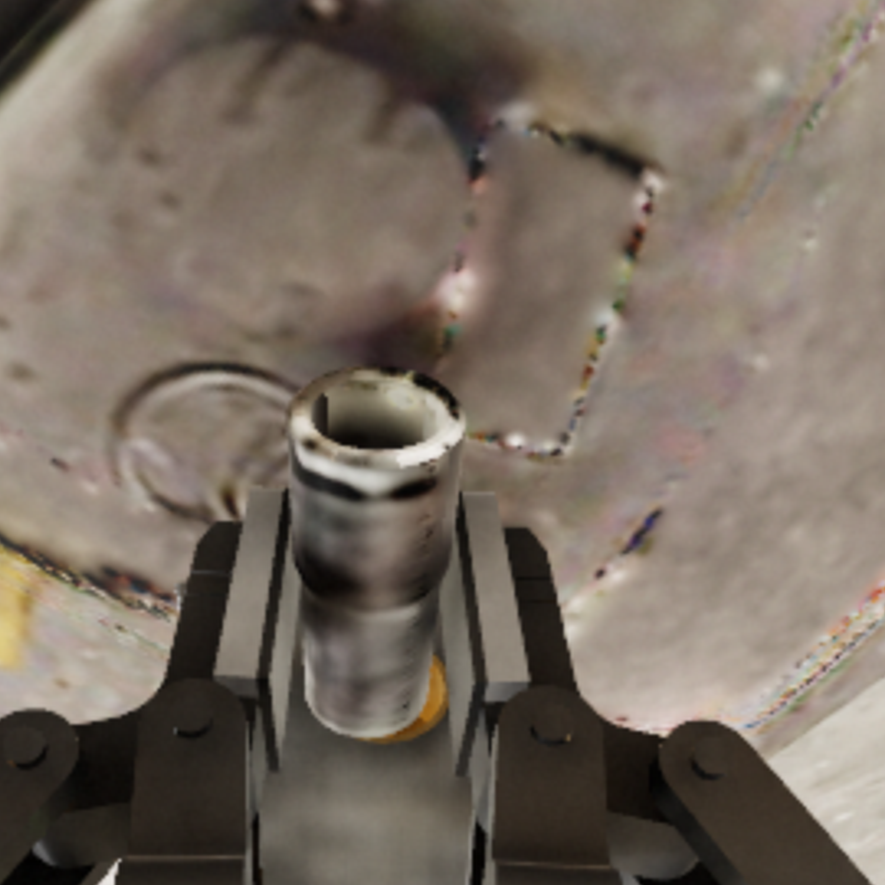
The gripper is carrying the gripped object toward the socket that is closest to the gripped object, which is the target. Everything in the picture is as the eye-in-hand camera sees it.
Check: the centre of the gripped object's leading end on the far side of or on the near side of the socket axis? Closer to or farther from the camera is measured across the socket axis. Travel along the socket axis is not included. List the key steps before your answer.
Leading end at (366, 692), socket at (383, 687)
Gap along the axis ≈ 4.6 mm
Pushed straight in, it lands at (366, 708)
Its miss has a component of 21.8 px to the near side
Scale that way ≈ 4.35 px/mm
Offset = 21.8 / 4.35 = 5.0 mm
So: near side
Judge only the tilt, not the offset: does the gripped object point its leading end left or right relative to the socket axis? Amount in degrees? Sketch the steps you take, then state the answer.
Leading end at (366, 692)
50 mm back along its center line: (374, 460)
If it were straight, that would be at (371, 456)
The difference has a component of 3.9 px right
At about 7.52 px/mm, that's 3.9 / 7.52 = 0.5 mm
Its tail end leans asin(0.5 / 50) = 1° that way, so its leading end points left
So: left, 1°
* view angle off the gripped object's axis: 37°
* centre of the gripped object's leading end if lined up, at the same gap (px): (383, 670)
